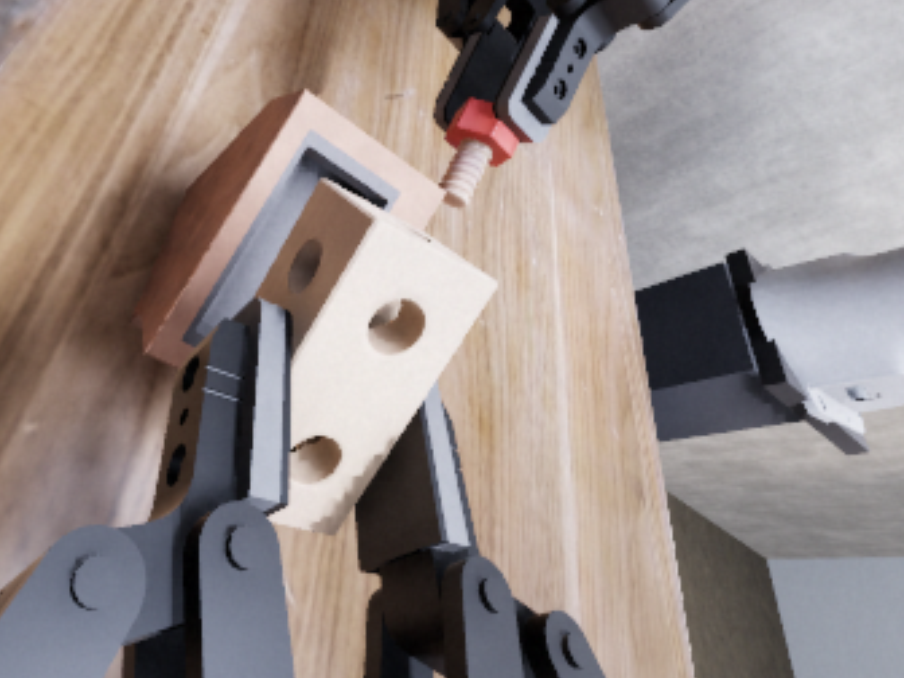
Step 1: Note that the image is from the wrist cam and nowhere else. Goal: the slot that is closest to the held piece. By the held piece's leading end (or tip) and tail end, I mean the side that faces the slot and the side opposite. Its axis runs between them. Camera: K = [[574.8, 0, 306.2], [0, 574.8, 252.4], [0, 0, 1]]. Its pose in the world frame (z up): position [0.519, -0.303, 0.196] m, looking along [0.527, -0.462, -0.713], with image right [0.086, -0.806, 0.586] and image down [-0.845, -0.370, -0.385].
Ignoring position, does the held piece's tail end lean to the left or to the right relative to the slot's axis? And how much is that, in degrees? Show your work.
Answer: Leading end at [306, 322]
20 mm back along its center line: [336, 368]
If it were straight, that would be at [336, 351]
The difference has a component of 0.5 px to the right
At about 4.8 px/mm, that's 0.5 / 4.8 = 0.1 mm
Its tail end leans asin(0.1 / 20) = 0° that way
Answer: 0°
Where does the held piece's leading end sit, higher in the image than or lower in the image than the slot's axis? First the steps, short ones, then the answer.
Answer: Leading end at [306, 322], slot at [294, 264]
Gap along the axis ≈ 39.1 mm
Pushed straight in, it lands at [268, 282]
Its miss has a component of 17.0 px toward the bottom of the picture
Scale that way ≈ 3.31 px/mm
Offset = 17.0 / 3.31 = 5.1 mm
Answer: lower
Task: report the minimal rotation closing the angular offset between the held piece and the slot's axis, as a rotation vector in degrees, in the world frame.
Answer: [-3, 9, -4]
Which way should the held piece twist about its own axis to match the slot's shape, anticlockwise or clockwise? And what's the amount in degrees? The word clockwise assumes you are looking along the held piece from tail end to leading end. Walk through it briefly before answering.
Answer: Across its leading end, its midline runs from [244, 429] to [375, 205]
Matched to the slot, that would run from [233, 425] to [385, 211]
So it's rolled about 5° anticlockwise
Answer: clockwise, 5°
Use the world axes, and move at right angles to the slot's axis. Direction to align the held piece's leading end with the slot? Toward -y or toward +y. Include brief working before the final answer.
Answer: Move to the right ≈ 8.2 mm, along [0.28, -0.88, 0.38]
Move toward the bottom of the picture ≈ -5.1 mm, along [-0.73, -0.45, -0.51]
y: 8.2 × -0.88 + -5.1 × -0.45 = -4.9 mm
Answer: -y
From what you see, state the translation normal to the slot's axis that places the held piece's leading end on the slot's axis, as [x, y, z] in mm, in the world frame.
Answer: [6.0, -4.9, 5.7]
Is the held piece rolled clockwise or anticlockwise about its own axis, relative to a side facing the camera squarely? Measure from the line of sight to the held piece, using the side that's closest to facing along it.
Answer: anticlockwise
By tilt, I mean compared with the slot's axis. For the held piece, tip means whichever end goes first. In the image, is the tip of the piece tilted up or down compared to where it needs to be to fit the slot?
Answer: up
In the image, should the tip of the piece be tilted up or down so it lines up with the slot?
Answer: down
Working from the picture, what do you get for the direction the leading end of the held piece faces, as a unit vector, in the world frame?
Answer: [0.74, -0.05, -0.67]
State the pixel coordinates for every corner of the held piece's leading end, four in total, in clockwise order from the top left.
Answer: [320, 175], [425, 232], [295, 444], [187, 412]
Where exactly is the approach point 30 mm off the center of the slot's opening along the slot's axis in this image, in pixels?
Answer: [327, 288]
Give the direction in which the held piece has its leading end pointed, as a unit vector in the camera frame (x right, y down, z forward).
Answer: [-0.29, -0.35, 0.89]
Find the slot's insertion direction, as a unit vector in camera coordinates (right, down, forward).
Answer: [-0.29, -0.18, 0.94]
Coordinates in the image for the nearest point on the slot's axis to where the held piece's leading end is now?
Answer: [340, 297]
